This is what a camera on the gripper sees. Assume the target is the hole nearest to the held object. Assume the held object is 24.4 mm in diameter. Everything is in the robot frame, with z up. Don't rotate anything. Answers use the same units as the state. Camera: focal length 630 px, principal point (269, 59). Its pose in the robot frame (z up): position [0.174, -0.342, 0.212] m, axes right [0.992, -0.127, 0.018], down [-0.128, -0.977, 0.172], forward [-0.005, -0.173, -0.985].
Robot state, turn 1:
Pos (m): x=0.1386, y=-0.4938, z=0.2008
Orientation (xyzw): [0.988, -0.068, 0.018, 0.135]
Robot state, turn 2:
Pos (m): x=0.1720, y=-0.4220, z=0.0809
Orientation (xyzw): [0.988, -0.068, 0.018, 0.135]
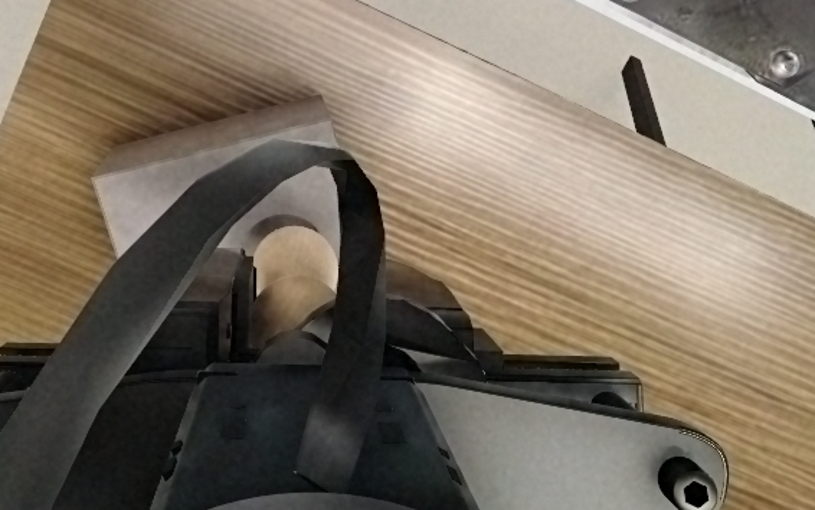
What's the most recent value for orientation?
[0.988, -0.068, 0.018, 0.135]

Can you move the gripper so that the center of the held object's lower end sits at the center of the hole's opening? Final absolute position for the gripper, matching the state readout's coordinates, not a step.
x=0.1691, y=-0.4255, z=0.0643

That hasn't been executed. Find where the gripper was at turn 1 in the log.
x=0.1386, y=-0.4938, z=0.2008

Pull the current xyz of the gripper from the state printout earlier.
x=0.1720, y=-0.4220, z=0.0809
